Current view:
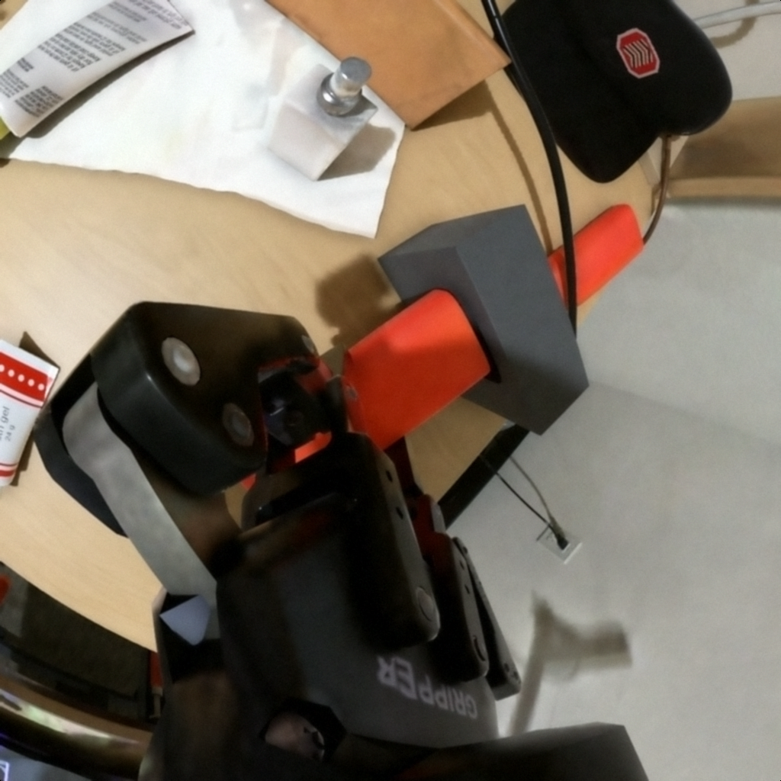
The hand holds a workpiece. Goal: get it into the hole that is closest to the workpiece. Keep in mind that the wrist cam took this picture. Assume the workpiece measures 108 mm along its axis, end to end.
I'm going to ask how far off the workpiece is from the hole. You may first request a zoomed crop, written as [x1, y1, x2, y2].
[260, 230, 590, 560]
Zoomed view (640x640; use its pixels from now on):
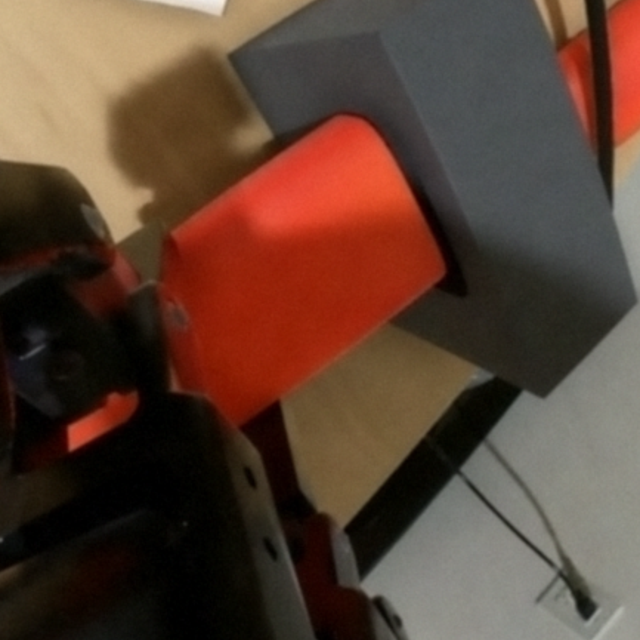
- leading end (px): (393, 195)
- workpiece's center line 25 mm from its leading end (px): (301, 263)
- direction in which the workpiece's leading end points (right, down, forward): [0.80, -0.59, 0.11]
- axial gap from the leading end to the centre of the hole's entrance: 0.26 cm
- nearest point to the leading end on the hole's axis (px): (404, 226)
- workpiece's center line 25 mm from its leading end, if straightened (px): (304, 264)
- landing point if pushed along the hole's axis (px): (402, 188)

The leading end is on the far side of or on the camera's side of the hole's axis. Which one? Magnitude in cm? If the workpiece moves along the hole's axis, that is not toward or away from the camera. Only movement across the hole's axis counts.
0.57 cm to the camera's side

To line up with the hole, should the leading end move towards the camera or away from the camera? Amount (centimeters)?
0.57 cm away

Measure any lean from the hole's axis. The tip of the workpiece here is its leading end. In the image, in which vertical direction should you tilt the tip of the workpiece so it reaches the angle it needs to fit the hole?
Up

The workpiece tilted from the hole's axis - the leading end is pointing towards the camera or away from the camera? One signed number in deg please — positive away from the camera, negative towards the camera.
-3.5

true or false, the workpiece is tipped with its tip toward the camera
true

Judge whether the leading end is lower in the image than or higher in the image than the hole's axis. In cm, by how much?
0.67 cm higher

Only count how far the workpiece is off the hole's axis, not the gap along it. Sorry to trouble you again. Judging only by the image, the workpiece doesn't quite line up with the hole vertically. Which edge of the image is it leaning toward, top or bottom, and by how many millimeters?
Top, 6.7 mm
